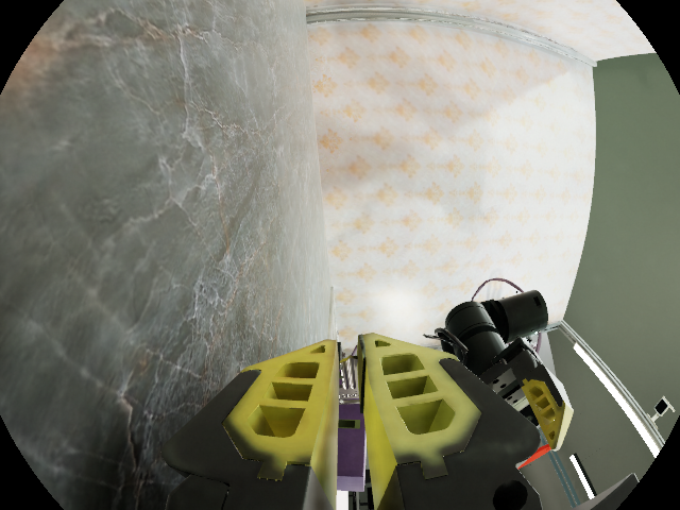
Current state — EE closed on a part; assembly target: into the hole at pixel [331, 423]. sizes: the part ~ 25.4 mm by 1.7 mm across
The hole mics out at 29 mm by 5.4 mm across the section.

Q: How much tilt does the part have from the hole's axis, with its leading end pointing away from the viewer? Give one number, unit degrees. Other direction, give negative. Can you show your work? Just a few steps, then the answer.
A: If it were straight, the part would be seen about 32° from end-on
It's seen about 20° from end-on
Its back end leans 32 - 20 = 12° toward the viewer, so its leading end points away from the viewer
=> 12
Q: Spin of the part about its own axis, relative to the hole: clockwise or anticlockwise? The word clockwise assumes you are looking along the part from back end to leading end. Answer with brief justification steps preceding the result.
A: Across its leading end, its midline runs from (335, 403) to (372, 400)
Matched to the hole, that would run from (335, 401) to (372, 402)
So it's rolled about 6° anticlockwise
=> Anticlockwise
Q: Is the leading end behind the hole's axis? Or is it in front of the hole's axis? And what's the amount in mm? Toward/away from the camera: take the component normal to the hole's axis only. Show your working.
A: Leading end at (354, 402), hole at (331, 423)
Gap along the axis ≈ 25.9 mm
Pushed straight in, it lands at (355, 423)
Its miss has a component of 4.0 px toward the viewer
Scale that way ≈ 1.37 px/mm
Offset = 4.0 / 1.37 = 2.9 mm
=> In front, 2.9 mm
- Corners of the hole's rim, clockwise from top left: (308, 418), (355, 420), (354, 427), (307, 425)
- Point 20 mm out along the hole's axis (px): (327, 407)
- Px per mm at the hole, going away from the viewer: 1.4
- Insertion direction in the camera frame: [0.08, 0.90, 0.43]
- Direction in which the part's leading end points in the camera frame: [0.08, 0.79, 0.61]
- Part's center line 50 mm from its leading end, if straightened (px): (348, 337)
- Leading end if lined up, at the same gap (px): (325, 402)
